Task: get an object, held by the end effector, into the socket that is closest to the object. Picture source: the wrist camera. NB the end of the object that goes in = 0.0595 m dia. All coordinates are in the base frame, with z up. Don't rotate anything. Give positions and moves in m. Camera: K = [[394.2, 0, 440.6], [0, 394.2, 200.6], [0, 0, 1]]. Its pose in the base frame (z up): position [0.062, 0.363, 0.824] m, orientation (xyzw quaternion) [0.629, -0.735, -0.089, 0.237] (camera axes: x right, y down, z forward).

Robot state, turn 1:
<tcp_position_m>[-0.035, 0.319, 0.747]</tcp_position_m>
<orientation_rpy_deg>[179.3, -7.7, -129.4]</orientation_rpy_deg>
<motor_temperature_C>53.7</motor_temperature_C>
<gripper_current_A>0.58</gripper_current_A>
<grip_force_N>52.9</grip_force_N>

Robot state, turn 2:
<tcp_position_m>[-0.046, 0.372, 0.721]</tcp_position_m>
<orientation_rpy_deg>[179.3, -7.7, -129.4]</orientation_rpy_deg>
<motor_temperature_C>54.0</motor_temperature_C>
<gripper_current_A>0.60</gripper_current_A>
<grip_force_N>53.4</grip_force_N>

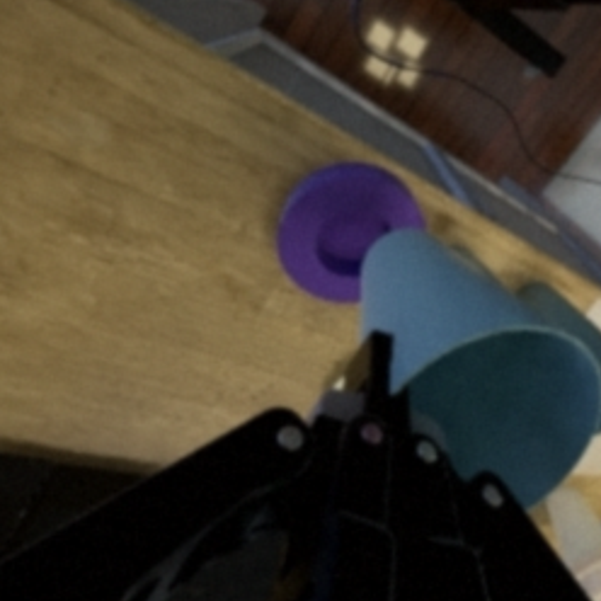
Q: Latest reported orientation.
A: [179.3, -7.7, -129.4]
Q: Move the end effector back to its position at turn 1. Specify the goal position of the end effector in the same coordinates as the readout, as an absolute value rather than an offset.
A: [-0.035, 0.319, 0.747]
